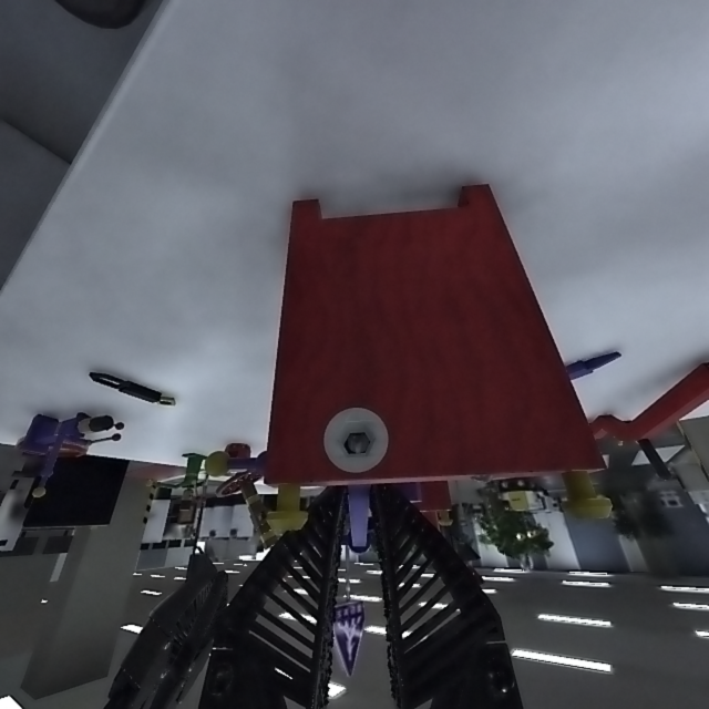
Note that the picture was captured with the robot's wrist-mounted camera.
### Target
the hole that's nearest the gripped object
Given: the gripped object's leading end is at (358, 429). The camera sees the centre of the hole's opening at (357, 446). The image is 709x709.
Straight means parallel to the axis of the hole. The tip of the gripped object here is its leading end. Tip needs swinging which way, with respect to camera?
Toward the camera.
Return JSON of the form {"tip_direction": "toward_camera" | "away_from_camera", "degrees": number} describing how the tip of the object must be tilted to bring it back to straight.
{"tip_direction": "toward_camera", "degrees": 10}
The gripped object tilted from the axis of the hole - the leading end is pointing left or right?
right
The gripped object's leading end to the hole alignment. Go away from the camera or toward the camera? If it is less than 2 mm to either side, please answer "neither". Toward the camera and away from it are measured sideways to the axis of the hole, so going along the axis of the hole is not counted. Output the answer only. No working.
toward
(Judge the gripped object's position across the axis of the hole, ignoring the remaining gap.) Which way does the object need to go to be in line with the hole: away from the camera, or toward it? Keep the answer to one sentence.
It needs to go toward the camera.
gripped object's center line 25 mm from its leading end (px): (358, 465)
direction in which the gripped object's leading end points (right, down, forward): [-0.01, -0.66, -0.75]
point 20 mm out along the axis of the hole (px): (361, 461)
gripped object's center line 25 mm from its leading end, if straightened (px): (362, 450)
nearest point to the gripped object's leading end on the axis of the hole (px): (358, 447)
